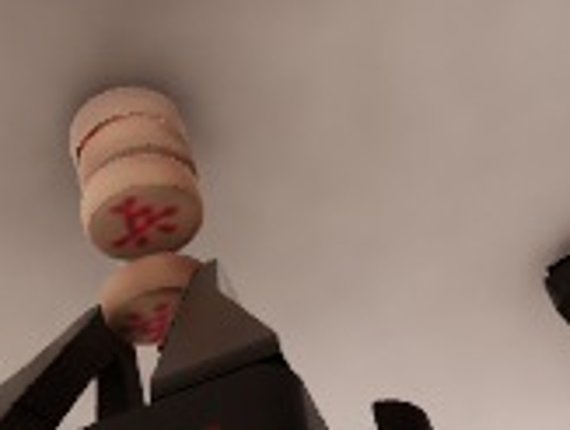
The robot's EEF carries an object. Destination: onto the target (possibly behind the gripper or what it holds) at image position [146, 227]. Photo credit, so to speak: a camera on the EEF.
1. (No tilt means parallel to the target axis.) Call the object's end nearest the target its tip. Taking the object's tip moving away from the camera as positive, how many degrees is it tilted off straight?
-5°

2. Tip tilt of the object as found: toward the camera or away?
As found, the tip is tilted 5° toward the camera.

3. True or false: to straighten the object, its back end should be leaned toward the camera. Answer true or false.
true

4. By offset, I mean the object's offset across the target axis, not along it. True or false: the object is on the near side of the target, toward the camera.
False
